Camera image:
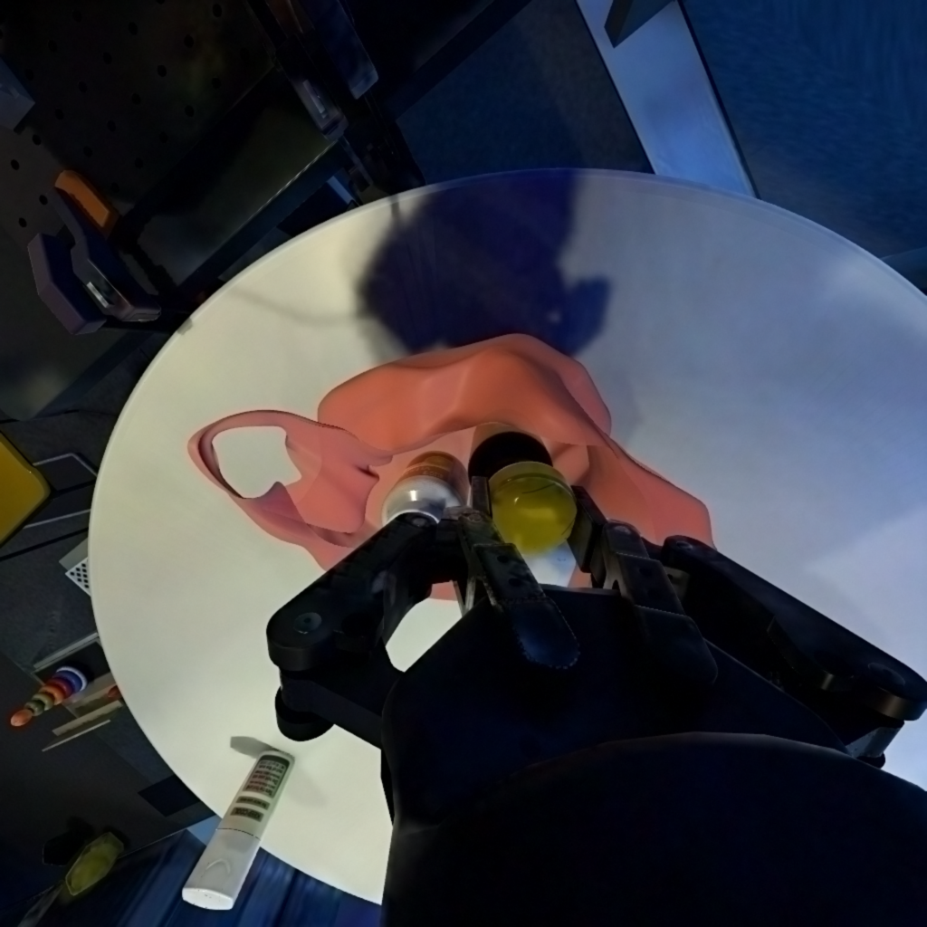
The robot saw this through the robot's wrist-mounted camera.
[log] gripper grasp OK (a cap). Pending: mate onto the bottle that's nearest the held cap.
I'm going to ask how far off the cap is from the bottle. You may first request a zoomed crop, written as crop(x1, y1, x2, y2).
crop(460, 420, 610, 570)
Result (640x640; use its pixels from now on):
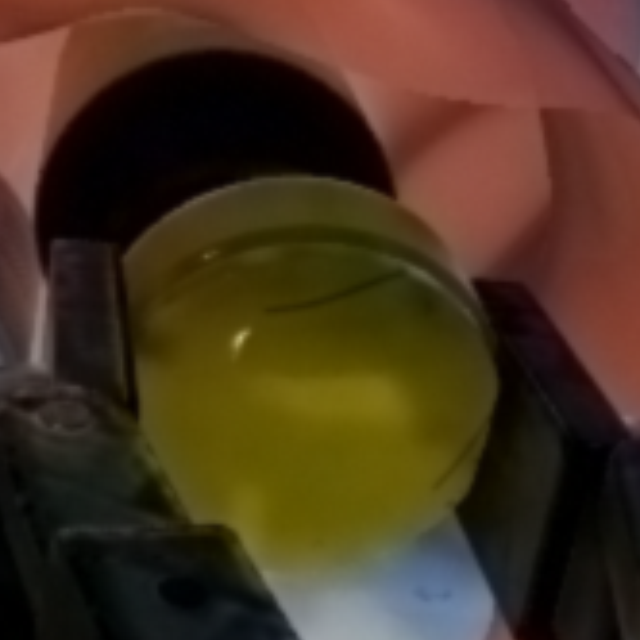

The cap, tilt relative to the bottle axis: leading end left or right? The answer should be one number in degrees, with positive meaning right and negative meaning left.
0

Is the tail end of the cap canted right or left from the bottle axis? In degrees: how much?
0°

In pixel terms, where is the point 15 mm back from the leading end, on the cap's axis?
[301, 429]

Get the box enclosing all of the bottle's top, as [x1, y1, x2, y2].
[95, 178, 356, 417]

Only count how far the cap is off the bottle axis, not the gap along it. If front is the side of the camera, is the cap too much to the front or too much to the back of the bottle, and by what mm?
Too much to the front, 4 mm.

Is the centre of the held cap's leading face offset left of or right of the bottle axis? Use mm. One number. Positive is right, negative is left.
5

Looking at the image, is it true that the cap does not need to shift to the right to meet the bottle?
Yes

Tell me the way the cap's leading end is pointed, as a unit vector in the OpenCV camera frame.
[0.03, -0.48, 0.88]

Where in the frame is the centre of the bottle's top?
[225, 301]

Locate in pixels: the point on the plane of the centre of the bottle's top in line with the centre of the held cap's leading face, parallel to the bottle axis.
[263, 263]

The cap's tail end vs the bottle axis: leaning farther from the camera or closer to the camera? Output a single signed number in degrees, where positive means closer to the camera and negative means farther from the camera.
-11

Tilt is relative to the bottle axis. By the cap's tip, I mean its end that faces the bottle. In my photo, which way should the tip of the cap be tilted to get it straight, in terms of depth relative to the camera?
Away from the camera

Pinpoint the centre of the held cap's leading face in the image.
[281, 341]

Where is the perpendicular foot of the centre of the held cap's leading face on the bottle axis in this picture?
[238, 383]
